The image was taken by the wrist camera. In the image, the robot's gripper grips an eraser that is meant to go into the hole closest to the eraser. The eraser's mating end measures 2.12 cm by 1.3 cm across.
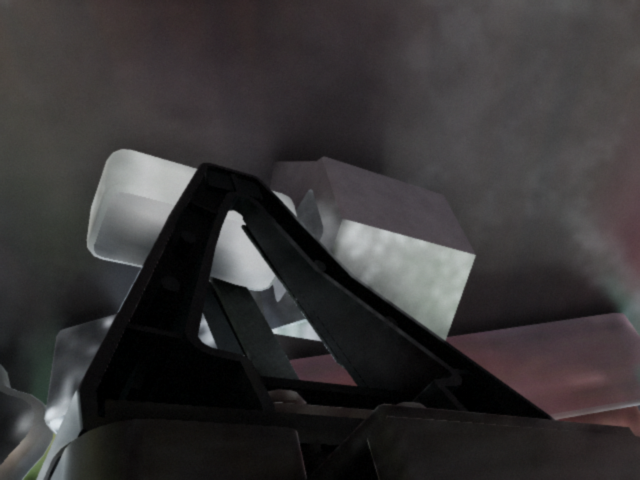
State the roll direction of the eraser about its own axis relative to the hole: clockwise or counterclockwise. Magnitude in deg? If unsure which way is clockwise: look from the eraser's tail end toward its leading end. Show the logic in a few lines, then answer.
Across its leading end, its midline runs from (267, 273) to (302, 218)
Matched to the hole, that would run from (267, 273) to (301, 217)
So it's rolled about 1° clockwise
Answer: 1° clockwise
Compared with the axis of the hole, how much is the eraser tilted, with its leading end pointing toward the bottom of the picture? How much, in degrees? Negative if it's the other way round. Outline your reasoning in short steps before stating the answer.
Leading end at (283, 246)
30 mm back along its center line: (157, 216)
If it were straight, that would be at (157, 217)
The difference has a component of 0.8 px toward the top of the picture
At about 4.72 px/mm, that's 0.8 / 4.72 = 0.2 mm
Its tail end leans asin(0.2 / 30) = 0° that way
Answer: 0
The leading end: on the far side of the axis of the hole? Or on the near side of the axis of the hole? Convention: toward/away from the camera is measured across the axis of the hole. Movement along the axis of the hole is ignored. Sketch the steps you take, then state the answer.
Leading end at (283, 246), hole at (293, 245)
Gap along the axis ≈ 0.6 mm
Pushed straight in, it lands at (286, 247)
Its miss has a component of 7.1 px to the far side
Scale that way ≈ 1.77 px/mm
Offset = 7.1 / 1.77 = 4.0 mm
Answer: Far side
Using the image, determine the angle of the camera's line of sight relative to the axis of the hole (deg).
66
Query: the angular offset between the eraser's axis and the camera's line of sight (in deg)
67
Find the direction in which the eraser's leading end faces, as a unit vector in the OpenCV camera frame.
[0.87, 0.22, 0.45]
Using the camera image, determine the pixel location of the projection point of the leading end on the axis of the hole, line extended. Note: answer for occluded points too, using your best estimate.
(291, 245)
